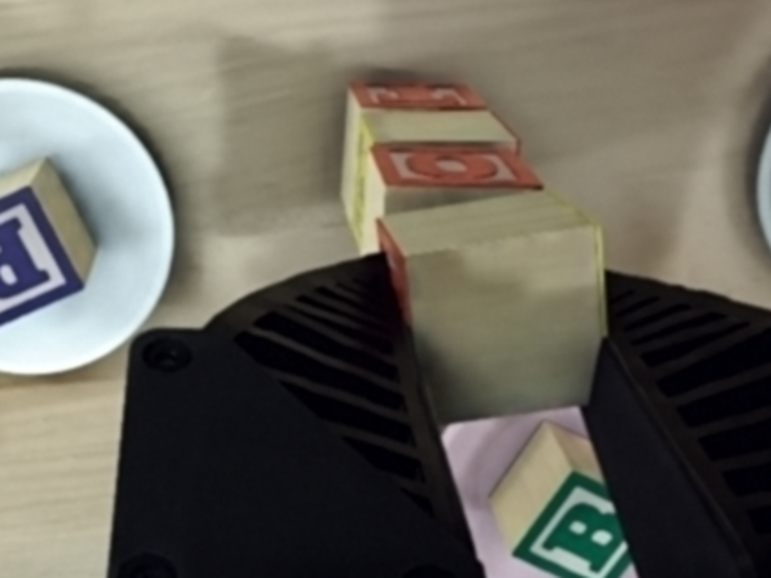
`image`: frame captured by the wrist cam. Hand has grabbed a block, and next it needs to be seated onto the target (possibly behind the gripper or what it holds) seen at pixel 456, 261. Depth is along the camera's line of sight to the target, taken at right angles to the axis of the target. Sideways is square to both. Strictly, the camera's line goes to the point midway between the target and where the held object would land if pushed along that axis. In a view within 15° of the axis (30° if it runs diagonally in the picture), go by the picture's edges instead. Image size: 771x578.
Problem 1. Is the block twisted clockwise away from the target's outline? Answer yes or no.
No

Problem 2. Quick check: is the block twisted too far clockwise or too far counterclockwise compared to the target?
counterclockwise

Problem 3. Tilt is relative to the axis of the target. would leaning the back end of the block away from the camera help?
yes

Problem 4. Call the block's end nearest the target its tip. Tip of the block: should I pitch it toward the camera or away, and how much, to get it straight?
Toward, 4°

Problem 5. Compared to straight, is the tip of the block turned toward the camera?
No

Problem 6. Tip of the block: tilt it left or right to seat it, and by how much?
Right by 3°

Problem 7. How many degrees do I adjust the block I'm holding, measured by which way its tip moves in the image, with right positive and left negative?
3°

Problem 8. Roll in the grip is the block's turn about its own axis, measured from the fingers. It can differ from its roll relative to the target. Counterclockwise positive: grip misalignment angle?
+11°
